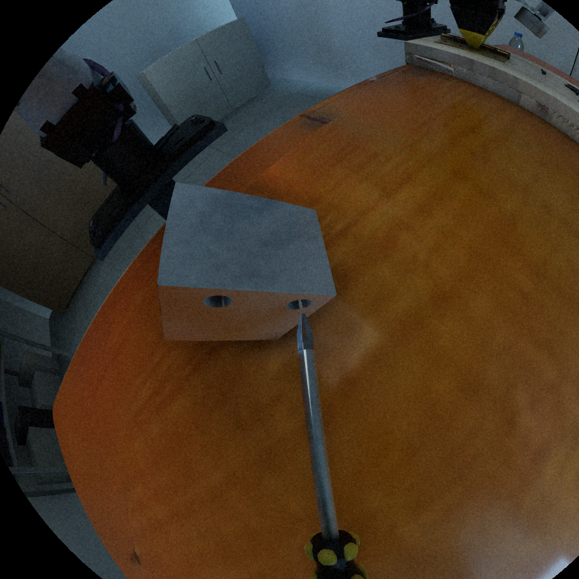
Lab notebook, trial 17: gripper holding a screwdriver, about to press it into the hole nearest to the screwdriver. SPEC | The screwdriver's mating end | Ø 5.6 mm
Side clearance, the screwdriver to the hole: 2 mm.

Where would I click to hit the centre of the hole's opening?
[298, 304]

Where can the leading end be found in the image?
[302, 314]

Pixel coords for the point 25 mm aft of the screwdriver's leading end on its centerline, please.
[310, 386]

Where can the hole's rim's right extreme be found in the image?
[311, 302]

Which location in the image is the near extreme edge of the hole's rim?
[298, 299]

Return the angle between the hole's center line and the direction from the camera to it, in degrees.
69

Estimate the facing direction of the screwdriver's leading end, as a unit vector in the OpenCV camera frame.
[-0.12, -0.92, 0.38]

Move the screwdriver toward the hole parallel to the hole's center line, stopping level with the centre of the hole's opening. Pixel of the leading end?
[299, 299]

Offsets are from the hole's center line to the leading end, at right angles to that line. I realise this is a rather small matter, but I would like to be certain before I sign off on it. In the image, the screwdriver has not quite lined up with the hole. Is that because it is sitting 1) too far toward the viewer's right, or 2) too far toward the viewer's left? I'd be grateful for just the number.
1

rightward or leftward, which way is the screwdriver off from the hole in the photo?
rightward

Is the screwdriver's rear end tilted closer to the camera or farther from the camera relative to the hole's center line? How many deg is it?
0 degrees

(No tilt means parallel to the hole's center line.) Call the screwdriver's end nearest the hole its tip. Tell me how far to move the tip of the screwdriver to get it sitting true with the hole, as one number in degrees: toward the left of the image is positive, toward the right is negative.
5°

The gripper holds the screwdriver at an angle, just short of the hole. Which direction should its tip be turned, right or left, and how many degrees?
Left, 5 degrees

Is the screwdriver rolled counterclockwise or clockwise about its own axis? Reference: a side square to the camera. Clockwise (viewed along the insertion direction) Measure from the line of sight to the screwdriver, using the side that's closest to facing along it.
Clockwise

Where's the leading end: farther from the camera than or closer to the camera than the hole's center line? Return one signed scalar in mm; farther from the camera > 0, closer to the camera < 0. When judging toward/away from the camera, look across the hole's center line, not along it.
-5

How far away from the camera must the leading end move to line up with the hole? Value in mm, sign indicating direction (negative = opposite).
+5
